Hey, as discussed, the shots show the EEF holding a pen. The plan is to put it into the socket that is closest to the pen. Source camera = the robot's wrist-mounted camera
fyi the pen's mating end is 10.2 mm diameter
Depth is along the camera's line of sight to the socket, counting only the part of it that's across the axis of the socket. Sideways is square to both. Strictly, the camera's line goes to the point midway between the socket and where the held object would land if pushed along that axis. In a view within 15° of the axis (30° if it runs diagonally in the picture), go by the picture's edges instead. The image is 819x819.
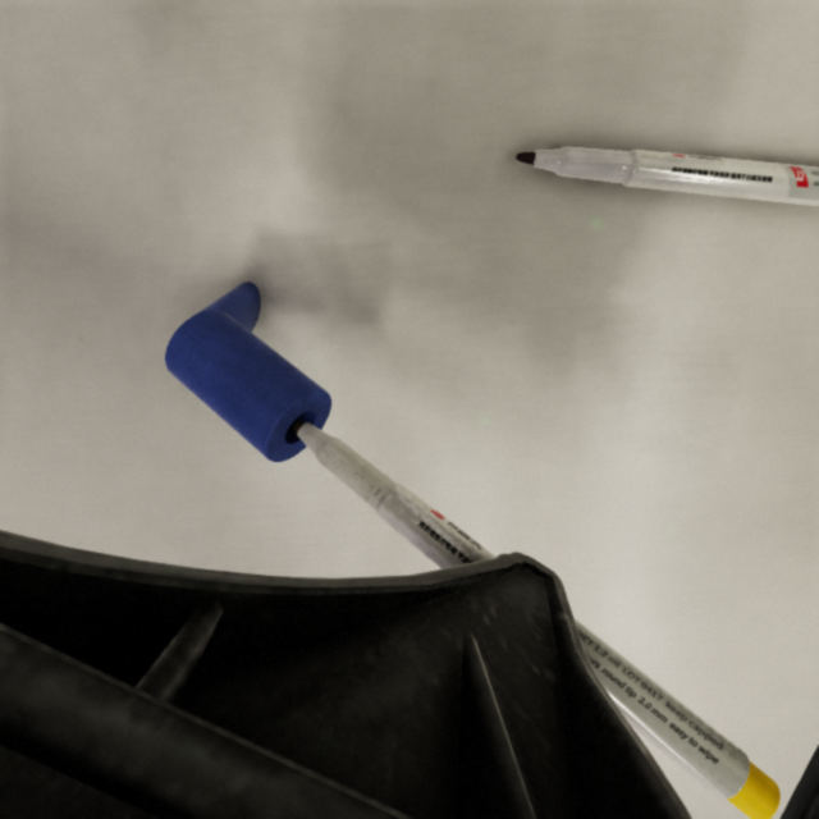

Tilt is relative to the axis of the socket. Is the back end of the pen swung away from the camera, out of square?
Yes

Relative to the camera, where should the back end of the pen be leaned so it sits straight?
Toward the camera

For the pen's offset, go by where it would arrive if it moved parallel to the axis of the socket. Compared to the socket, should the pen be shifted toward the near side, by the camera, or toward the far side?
Toward the far side, 5.6 mm.

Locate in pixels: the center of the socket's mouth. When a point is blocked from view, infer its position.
(300, 427)

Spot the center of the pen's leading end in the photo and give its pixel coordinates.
(295, 423)

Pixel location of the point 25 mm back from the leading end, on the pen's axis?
(368, 482)

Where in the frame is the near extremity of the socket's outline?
(293, 421)

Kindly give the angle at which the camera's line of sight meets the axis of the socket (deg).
64

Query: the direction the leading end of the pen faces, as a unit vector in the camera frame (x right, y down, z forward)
[-0.78, -0.58, 0.22]

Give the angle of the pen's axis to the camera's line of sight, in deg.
68

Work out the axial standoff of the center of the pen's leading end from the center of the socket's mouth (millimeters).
1.0

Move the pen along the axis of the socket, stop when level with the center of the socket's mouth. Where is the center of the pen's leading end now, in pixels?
(293, 421)

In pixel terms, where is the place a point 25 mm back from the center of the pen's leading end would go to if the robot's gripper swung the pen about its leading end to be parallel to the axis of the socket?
(366, 481)

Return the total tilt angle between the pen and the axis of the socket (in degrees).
5

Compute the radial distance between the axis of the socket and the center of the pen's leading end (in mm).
5.6
